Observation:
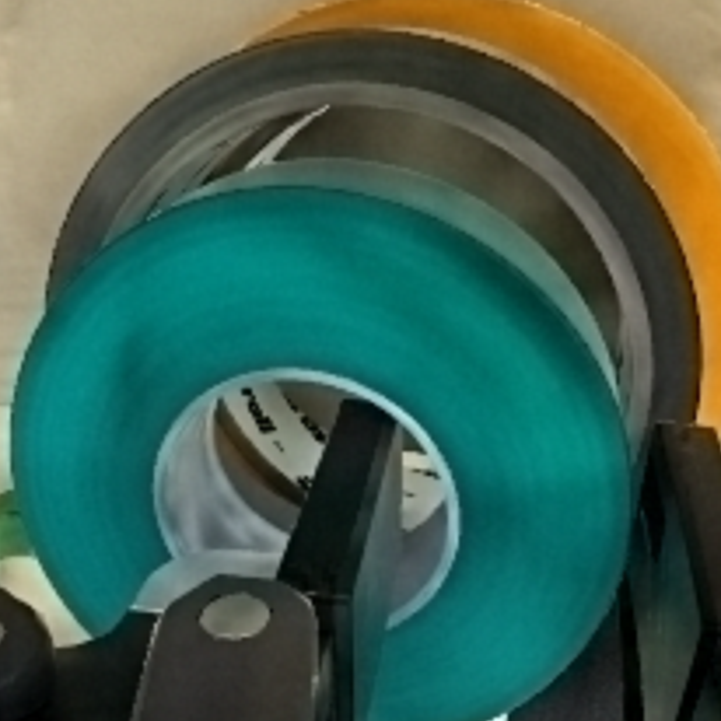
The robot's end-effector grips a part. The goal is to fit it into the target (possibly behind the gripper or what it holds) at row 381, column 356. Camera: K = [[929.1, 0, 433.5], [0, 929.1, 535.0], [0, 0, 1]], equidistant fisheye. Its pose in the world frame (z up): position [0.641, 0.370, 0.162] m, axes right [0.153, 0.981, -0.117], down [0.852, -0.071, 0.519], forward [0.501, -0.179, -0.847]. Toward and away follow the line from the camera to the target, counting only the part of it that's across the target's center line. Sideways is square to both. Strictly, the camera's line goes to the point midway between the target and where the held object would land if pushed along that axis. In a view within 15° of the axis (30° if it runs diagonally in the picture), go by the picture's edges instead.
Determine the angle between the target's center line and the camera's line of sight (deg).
25°
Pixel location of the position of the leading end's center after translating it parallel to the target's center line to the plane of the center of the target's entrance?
[351, 406]
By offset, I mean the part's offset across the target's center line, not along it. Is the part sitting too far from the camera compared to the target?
Yes
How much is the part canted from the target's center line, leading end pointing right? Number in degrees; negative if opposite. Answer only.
-1
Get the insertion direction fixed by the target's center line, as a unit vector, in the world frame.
[0.00, 0.00, -1.00]
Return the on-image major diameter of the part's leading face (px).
553 px
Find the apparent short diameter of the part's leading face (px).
492 px
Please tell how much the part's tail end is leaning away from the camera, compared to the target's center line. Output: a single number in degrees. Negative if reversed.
-1
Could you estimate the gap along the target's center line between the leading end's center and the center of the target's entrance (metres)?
0.011 m
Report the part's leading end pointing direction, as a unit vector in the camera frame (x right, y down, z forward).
[0.09, -0.52, 0.85]
